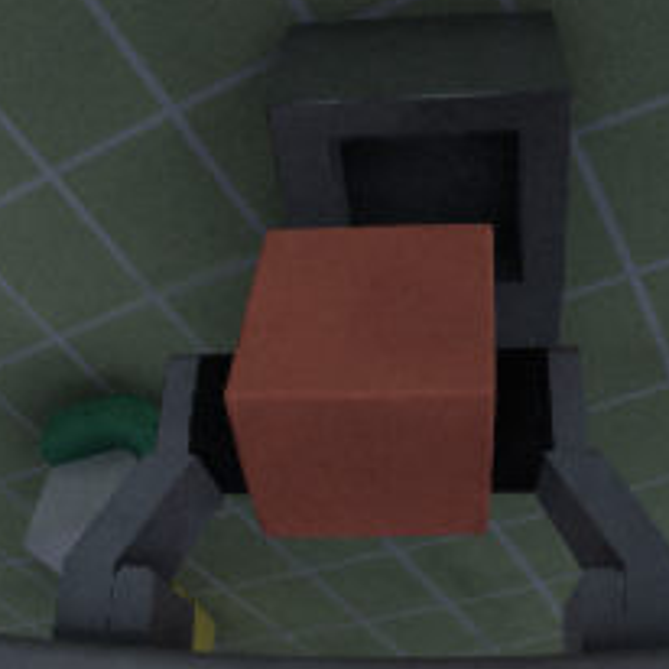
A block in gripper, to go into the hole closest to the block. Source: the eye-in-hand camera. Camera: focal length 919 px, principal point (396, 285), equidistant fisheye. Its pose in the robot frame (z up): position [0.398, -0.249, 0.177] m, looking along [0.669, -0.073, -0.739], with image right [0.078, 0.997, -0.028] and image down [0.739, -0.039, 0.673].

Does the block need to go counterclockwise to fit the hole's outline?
Yes
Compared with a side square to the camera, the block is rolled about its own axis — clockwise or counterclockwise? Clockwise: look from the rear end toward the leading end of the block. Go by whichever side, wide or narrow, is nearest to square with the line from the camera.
Counterclockwise
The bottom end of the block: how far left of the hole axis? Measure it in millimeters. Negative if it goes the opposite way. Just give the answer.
8
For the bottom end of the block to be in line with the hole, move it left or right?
Right
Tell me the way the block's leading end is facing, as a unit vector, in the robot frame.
[-0.02, 0.01, -1.00]
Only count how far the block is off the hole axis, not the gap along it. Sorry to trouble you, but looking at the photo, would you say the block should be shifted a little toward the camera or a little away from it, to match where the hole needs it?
away
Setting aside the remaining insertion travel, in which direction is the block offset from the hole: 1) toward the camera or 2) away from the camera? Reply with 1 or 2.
1
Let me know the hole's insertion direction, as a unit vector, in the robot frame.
[0.00, 0.00, -1.00]
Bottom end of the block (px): (384, 307)
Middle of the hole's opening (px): (431, 213)
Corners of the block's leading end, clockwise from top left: (265, 225), (492, 222), (486, 377), (293, 377)
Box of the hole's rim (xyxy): [326, 129, 525, 288]
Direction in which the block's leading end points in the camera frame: [0.04, -0.69, 0.72]
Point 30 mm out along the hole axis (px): (431, 320)
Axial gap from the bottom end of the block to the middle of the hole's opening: 34 mm
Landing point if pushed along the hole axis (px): (390, 183)
